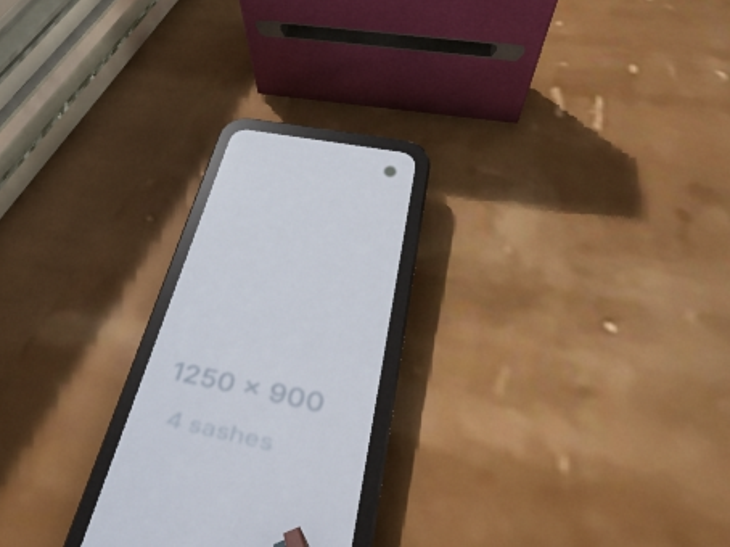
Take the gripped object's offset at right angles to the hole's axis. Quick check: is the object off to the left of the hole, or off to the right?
It's off to the left.

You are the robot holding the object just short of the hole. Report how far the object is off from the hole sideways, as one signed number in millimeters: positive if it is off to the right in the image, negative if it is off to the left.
-15 mm

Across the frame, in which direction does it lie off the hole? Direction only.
left

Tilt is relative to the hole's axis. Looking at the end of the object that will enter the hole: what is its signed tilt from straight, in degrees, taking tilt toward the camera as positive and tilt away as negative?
4°

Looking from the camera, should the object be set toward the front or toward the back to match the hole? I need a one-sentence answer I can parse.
It should be set toward the front.

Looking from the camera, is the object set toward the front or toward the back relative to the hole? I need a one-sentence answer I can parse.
It is set toward the back.
